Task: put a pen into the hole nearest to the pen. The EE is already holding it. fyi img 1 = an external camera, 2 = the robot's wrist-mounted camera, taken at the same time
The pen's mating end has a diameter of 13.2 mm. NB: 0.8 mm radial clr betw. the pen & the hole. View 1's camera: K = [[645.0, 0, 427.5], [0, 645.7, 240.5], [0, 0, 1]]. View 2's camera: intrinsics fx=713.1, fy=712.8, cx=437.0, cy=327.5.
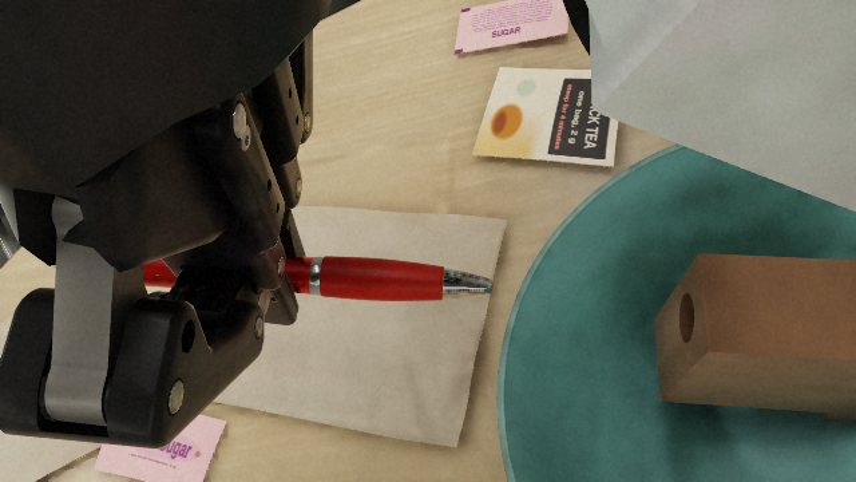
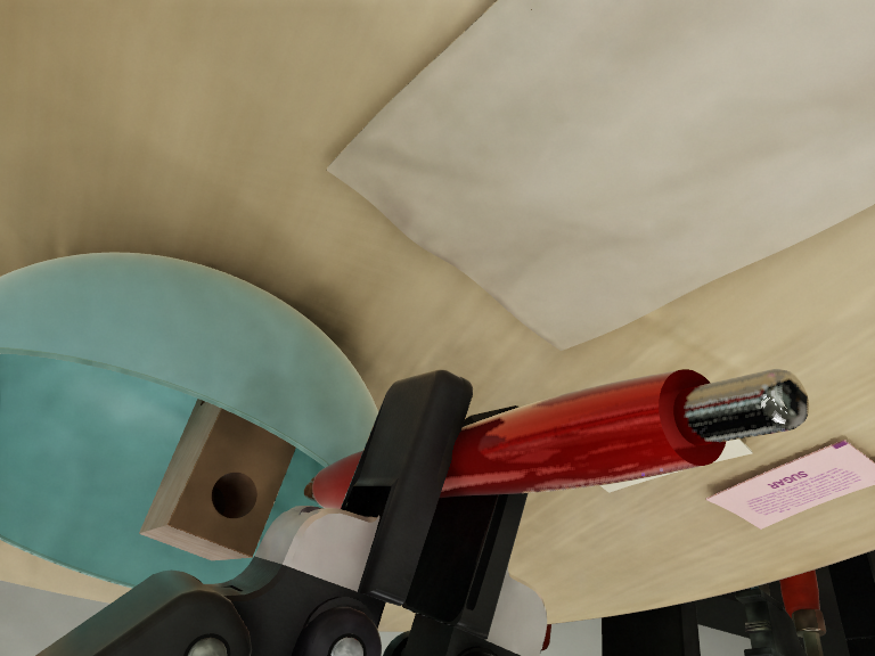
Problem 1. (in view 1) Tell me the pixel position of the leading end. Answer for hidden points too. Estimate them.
[492, 286]
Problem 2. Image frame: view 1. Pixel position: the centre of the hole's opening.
[686, 317]
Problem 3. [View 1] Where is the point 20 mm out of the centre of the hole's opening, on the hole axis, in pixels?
[616, 313]
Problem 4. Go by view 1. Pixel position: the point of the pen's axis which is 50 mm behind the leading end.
[330, 276]
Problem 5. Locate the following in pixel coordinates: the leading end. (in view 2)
[311, 492]
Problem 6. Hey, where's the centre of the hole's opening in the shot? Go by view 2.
[234, 495]
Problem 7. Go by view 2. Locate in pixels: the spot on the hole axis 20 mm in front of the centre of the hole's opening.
[252, 488]
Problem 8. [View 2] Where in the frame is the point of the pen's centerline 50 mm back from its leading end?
[396, 475]
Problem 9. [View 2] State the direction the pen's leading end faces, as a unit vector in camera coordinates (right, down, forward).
[-0.49, 0.26, 0.83]
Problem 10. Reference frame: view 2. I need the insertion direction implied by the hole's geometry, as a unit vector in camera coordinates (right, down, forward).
[-0.51, 0.28, 0.81]
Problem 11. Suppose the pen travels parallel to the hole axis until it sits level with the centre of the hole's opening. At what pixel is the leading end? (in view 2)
[247, 509]
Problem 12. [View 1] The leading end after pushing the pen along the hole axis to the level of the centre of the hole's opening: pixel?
[686, 296]
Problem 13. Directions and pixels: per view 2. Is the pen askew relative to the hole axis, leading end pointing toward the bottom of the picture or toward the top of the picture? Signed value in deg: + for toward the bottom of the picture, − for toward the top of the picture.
-1
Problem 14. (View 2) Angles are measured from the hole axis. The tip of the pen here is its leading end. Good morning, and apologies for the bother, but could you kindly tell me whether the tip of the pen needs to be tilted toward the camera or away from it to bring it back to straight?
Toward
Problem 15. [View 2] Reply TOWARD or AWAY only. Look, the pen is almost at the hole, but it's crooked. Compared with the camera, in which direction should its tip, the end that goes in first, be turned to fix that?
TOWARD
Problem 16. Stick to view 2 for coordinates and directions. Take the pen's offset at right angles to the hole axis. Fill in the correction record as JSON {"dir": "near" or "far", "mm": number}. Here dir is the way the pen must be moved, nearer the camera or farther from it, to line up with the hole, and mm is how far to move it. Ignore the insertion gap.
{"dir": "near", "mm": 3}
